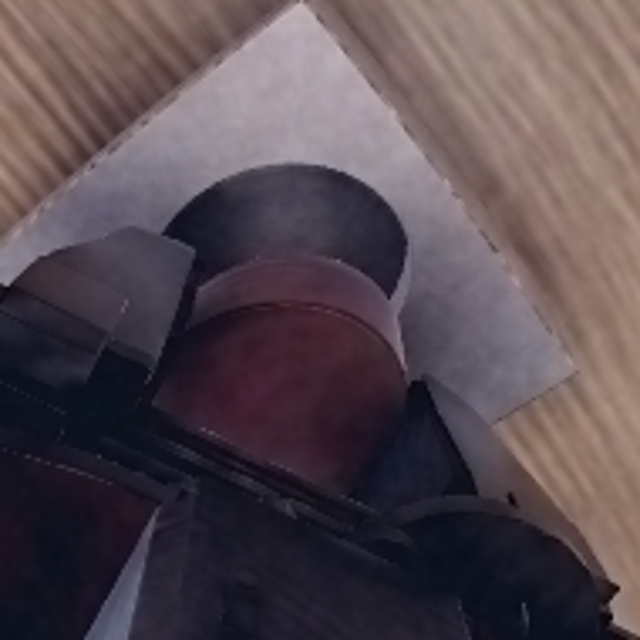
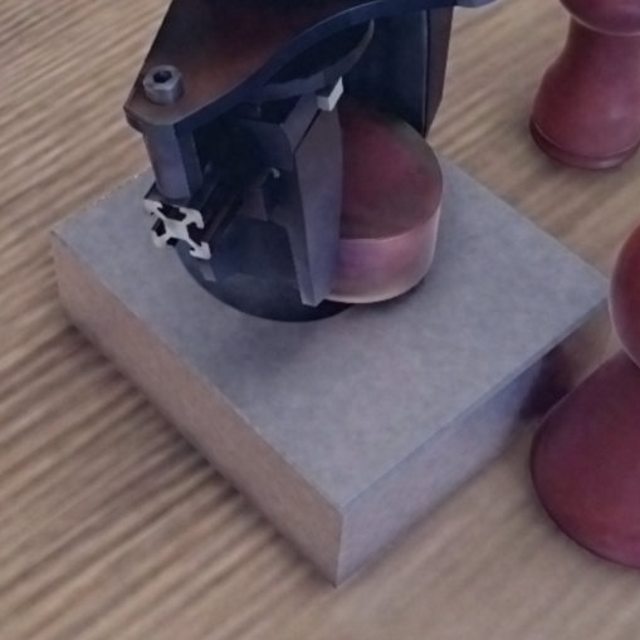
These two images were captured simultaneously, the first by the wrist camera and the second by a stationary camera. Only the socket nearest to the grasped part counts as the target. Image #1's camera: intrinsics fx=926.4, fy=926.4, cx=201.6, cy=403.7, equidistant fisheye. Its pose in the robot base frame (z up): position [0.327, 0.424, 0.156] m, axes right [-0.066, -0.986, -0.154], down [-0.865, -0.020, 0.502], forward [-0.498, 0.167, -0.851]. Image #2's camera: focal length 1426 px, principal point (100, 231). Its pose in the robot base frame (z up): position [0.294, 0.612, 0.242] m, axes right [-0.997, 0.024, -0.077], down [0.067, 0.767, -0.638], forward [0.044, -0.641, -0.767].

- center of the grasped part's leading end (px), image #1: (275, 361)
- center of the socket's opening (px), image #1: (273, 287)
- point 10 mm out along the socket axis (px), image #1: (267, 315)
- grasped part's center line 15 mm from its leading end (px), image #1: (268, 411)
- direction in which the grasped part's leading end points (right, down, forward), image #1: [0.13, -0.51, 0.85]
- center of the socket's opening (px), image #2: (273, 237)
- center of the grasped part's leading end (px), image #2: (334, 227)
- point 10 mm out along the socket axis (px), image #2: (274, 203)
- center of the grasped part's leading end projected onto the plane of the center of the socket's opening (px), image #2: (334, 233)
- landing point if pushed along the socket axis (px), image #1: (276, 356)

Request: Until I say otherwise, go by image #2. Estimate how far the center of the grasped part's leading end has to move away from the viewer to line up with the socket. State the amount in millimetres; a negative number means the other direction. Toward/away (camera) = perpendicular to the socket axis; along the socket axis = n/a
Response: -1.8

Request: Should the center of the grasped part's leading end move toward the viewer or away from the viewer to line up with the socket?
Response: toward

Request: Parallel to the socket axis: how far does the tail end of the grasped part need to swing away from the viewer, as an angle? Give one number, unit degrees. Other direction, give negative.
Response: -1.1

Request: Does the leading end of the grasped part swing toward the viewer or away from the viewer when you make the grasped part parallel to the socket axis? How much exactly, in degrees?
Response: away, 1.1°

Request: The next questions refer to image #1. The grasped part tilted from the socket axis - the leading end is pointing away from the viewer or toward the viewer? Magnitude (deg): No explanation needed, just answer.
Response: toward, 0.2°
